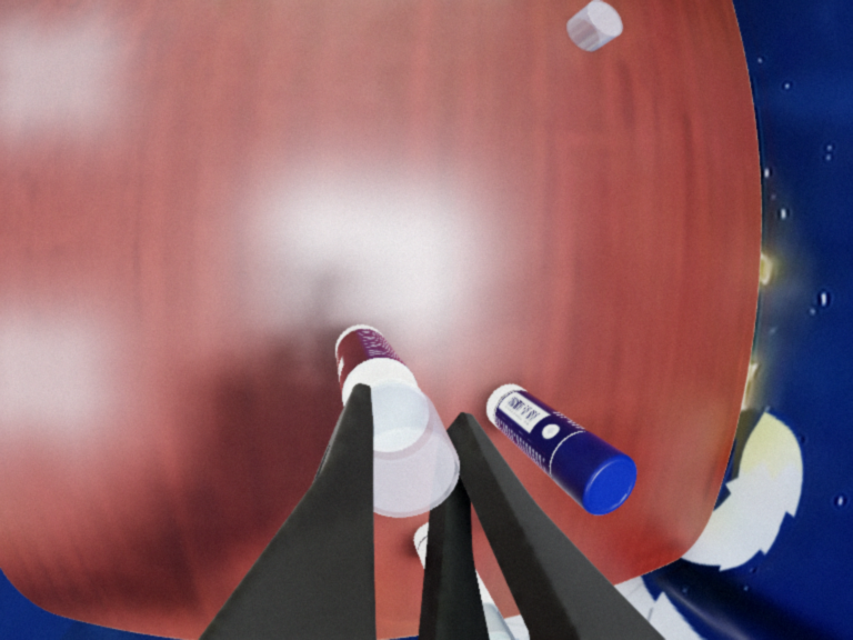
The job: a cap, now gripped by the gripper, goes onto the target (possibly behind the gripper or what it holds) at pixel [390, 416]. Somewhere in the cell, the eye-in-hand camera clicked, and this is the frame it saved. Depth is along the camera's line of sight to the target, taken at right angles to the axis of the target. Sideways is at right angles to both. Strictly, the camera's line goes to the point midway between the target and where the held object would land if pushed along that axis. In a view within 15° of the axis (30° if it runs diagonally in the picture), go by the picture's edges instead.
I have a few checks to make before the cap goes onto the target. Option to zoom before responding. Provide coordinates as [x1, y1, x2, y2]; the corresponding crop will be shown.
[310, 310, 460, 460]
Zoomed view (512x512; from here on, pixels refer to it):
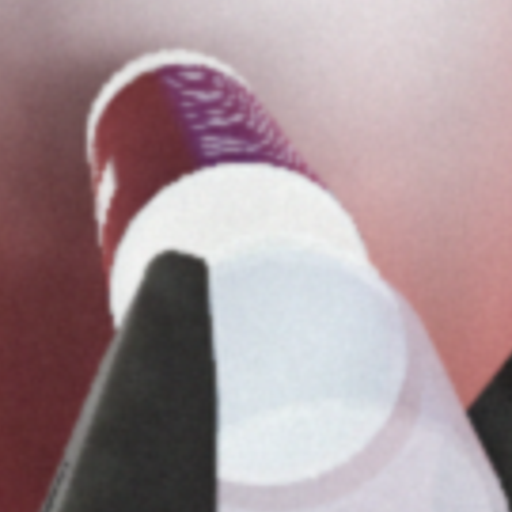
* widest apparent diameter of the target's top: 274 px
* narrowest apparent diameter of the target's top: 250 px
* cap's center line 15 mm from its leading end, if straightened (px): (317, 471)
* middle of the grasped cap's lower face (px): (282, 392)
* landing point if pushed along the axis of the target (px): (277, 382)
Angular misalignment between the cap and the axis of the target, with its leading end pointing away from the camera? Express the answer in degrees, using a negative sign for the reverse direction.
-5
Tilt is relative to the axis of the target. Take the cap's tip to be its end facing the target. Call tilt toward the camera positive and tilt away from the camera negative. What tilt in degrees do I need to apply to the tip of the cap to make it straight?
-5°
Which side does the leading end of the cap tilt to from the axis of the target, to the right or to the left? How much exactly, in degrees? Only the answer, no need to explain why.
right, 5°
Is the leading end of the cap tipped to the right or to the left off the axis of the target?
right
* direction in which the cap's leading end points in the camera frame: [-0.19, -0.25, 0.95]
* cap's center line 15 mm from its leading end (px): (307, 491)
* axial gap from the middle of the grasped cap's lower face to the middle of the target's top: 2.3 mm
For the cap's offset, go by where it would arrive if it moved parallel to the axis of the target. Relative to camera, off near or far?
Far
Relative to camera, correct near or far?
Near
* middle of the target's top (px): (274, 364)
